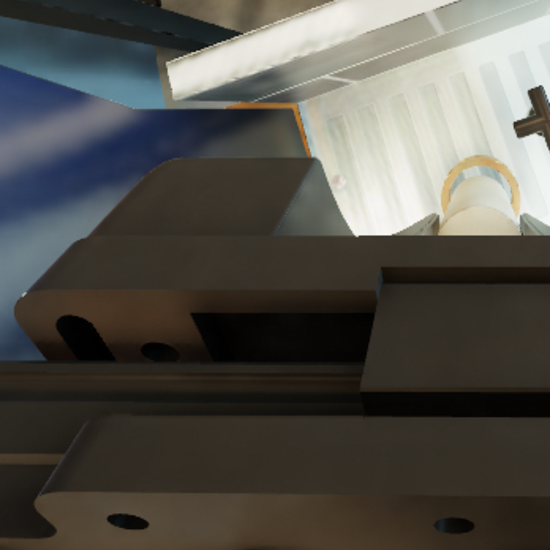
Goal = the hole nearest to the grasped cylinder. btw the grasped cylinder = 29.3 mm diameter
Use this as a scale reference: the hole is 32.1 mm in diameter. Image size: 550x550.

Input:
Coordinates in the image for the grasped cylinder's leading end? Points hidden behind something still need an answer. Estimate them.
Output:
[479, 206]
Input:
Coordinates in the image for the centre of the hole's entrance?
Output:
[480, 199]
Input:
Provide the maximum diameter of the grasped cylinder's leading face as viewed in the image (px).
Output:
63 px
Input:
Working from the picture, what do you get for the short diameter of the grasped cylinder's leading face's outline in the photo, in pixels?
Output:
58 px
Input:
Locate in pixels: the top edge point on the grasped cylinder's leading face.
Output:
[479, 175]
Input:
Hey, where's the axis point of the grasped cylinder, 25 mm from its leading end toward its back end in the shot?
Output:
[479, 216]
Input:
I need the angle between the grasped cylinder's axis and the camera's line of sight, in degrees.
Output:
9°
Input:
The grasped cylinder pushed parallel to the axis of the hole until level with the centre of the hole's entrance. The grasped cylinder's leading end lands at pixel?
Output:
[479, 205]
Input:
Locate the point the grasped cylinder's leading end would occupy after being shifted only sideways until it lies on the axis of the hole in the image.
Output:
[480, 200]
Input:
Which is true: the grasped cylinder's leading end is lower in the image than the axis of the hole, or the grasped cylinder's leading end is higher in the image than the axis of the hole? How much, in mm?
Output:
Lower, 3 mm
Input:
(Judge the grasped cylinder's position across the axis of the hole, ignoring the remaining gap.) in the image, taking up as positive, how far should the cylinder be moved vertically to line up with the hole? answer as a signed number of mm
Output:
+3 mm
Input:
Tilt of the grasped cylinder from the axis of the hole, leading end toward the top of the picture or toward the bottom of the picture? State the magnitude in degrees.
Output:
Down, 3°
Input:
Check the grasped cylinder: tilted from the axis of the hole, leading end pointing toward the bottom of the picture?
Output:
Yes
